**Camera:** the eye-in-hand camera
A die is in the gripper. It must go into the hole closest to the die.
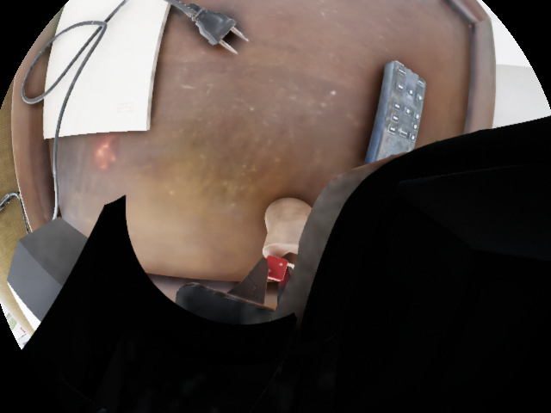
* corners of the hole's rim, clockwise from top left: (278, 259), (289, 251), (315, 260), (302, 267)
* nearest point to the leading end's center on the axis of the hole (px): (295, 262)

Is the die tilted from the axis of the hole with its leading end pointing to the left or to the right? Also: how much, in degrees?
3 degrees right
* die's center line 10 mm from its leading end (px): (272, 272)
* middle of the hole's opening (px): (296, 260)
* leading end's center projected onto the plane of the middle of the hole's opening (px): (277, 256)
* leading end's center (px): (277, 258)
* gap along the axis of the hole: 0.17 cm

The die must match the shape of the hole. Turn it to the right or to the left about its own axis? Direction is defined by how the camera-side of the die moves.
right

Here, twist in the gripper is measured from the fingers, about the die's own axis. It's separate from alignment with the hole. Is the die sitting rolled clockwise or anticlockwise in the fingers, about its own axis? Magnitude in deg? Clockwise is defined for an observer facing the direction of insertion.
11 degrees anticlockwise

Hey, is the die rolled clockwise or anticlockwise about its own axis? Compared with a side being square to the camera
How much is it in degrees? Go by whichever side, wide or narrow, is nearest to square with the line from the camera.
4 degrees clockwise
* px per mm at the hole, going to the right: 1.5

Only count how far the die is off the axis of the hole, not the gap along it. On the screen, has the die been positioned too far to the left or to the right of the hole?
It has been positioned too far to the left.

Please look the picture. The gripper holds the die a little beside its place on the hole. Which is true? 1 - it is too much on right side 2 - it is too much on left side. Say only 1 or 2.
2
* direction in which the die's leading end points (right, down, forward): [0.27, -0.88, 0.40]
